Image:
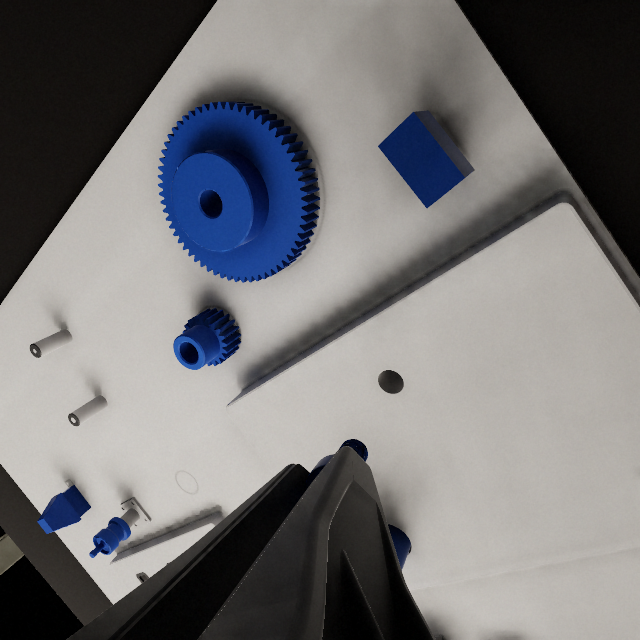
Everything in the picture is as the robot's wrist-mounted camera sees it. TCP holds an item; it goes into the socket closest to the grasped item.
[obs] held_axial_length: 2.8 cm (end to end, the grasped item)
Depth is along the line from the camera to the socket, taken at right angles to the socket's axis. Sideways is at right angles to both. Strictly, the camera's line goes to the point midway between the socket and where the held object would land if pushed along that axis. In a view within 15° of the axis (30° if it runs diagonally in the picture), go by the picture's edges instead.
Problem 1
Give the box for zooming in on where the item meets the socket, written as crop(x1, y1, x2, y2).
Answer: crop(280, 370, 440, 530)
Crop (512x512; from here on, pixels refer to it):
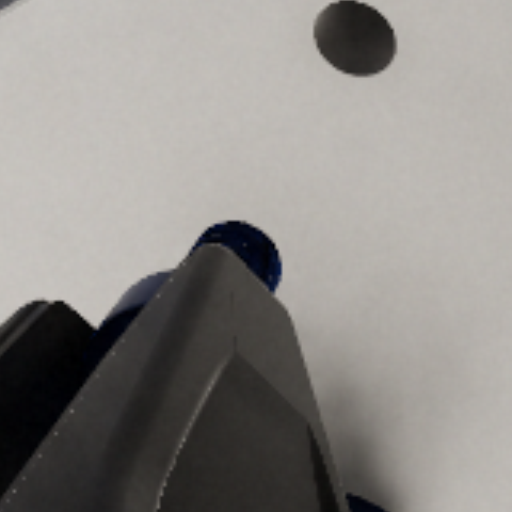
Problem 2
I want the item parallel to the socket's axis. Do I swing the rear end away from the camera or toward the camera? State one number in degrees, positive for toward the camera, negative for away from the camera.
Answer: -22
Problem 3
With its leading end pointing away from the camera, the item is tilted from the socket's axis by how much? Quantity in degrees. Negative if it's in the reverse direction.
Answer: 22
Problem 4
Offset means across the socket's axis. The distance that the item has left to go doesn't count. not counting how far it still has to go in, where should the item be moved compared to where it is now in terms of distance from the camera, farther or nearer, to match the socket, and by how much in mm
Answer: nearer, 3 mm
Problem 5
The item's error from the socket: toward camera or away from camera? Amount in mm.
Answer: Away from camera, 3 mm.
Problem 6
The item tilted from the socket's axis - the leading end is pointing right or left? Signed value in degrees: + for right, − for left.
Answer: 0
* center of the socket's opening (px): [353, 38]
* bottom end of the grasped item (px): [236, 264]
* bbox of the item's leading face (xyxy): [192, 219, 281, 308]
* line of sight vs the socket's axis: 34°
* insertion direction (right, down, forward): [0.42, -0.37, 0.83]
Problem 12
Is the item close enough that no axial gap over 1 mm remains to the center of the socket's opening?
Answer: no
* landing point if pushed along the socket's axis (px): [356, 66]
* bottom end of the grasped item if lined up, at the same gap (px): [232, 232]
